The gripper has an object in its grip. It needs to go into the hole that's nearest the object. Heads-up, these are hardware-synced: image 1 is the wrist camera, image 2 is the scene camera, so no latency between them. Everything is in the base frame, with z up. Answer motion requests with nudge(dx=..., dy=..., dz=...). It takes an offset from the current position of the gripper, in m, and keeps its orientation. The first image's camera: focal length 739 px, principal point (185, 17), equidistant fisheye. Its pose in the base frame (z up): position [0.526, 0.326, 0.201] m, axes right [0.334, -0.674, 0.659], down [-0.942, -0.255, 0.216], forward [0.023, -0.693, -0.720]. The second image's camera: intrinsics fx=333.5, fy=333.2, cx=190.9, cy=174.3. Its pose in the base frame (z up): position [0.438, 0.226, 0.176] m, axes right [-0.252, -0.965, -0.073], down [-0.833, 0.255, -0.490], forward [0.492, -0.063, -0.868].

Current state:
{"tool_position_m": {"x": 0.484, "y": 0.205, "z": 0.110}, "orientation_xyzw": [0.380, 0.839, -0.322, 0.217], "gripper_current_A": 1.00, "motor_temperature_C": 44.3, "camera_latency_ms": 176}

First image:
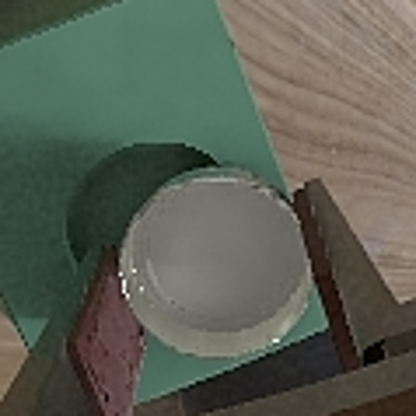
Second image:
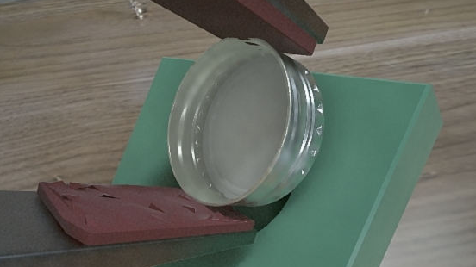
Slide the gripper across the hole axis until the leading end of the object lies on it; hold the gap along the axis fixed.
nudge(dx=-0.001, dy=0.010, dz=-0.008)
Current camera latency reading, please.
176 ms
